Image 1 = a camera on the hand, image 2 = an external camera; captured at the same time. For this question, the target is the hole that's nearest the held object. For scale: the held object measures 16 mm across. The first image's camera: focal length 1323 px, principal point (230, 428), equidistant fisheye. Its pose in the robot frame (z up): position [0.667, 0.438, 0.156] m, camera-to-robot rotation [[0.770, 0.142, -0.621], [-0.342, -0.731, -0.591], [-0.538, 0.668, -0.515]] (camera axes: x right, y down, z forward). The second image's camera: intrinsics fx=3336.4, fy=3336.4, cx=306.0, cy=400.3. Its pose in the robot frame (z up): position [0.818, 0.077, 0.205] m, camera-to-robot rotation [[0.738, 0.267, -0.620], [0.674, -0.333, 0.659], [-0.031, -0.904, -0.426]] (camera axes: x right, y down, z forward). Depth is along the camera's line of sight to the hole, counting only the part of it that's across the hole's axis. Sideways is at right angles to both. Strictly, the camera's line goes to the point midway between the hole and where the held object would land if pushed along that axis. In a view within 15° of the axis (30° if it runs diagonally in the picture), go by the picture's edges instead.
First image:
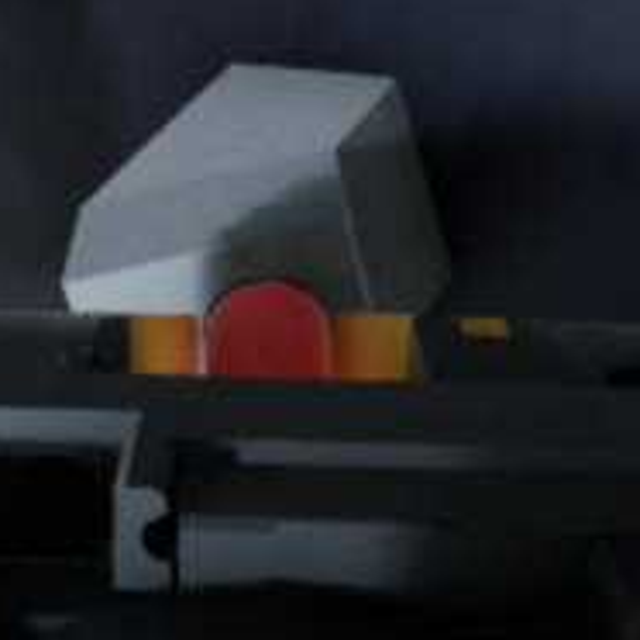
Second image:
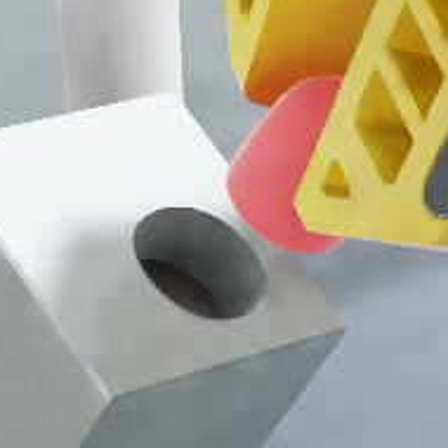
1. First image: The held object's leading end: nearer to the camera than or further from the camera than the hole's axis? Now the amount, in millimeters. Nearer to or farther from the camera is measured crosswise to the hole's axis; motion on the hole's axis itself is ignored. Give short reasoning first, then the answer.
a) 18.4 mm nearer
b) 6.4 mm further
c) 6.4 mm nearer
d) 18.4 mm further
The first image: leading end at (268, 334), hole at (265, 333)
The second image: leading end at (285, 205), hole at (200, 262)
Let g be the gap along the axis, d the offset away from the first image's camera, and s the offset to the right in the first image
s ≈ 0.3 mm
In the first image it looks 0.1 mm out along the axis: 0.51 g + 0.86 d = 0.1
In the second image it looks 11.3 mm out along the axis: 0.76 g - 0.48 d - 0.44 s = 11.3
Solving: g = 11.0 mm, d = -6.4 mm
Final answer: c
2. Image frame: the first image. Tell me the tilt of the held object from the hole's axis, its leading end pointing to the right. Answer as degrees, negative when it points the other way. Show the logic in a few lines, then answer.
Leading end at (268, 334)
10 mm back along its center line: (267, 376)
If it were straight, that would be at (268, 376)
The difference has a component of 1.1 px to the left
At about 8.15 px/mm, that's 1.1 / 8.15 = 0.1 mm
Its tail end leans asin(0.1 / 10) = 1° that way, so its leading end points to the right
Final answer: 1
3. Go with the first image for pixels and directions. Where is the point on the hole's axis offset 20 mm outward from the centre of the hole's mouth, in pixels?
(267, 415)
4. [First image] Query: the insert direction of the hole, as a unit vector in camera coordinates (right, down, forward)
[0.01, -0.58, 0.82]
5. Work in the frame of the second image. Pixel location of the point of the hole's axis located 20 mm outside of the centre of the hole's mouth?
(273, 153)
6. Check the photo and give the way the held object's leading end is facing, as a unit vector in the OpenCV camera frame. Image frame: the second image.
[-0.45, 0.61, 0.65]
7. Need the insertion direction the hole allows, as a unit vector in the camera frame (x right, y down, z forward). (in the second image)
[-0.45, 0.60, 0.66]
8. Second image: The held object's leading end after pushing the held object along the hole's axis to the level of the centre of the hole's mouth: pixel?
(245, 263)
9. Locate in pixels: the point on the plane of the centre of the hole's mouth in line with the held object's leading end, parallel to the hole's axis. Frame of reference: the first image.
(267, 292)
